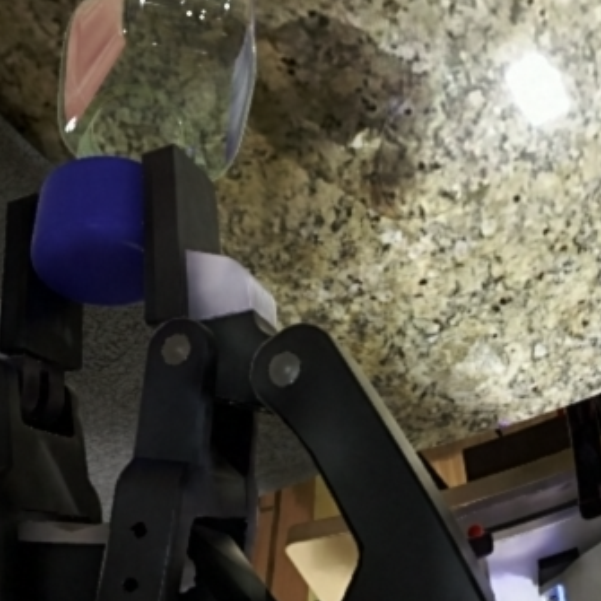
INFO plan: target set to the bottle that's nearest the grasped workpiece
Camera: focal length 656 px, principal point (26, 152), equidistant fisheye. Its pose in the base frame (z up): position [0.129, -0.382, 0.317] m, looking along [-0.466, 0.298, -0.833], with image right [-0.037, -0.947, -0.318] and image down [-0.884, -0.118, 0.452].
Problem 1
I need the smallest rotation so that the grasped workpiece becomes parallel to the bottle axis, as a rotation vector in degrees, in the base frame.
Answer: [-7, 20, 0]
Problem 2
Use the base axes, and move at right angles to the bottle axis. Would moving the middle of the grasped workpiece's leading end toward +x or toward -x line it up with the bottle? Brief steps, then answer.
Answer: Move to the right ≈ -0.2 mm, along [-0.30, -0.95, 0.00]
Move away from the viewer ≈ 1.9 mm, along [-0.95, 0.30, 0.00]
x: -0.2 × -0.3 + 1.9 × -0.95 = -1.7 mm
So: -x
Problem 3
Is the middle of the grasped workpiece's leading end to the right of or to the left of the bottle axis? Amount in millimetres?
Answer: Right, 0.2 mm
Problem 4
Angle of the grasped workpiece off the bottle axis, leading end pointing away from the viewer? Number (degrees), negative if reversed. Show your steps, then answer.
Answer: Leading end at (110, 201)
20 mm back along its center line: (101, 277)
If it were straight, that would be at (88, 253)
The difference has a component of 21.6 px away from the viewer
At about 3.81 px/mm, that's 21.6 / 3.81 = 5.7 mm
Its back end leans asin(5.7 / 20) = 17° that way, so its leading end points toward the viewer
So: -17
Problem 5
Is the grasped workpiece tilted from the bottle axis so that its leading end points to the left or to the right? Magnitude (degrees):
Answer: Left, 13°
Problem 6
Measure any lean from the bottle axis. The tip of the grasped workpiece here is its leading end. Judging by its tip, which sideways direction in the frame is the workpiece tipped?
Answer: Left
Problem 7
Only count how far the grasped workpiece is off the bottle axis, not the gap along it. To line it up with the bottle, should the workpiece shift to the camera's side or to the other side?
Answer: the other side
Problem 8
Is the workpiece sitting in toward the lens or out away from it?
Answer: in
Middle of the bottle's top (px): (125, 163)
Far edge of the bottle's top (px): (109, 202)
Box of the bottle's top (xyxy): [76, 116, 174, 206]
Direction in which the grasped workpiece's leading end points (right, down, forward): [0.17, -0.73, 0.66]
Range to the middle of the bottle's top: 16.7 cm
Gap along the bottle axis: 21.6 mm
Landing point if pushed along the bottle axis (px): (128, 157)
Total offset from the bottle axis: 1.9 mm
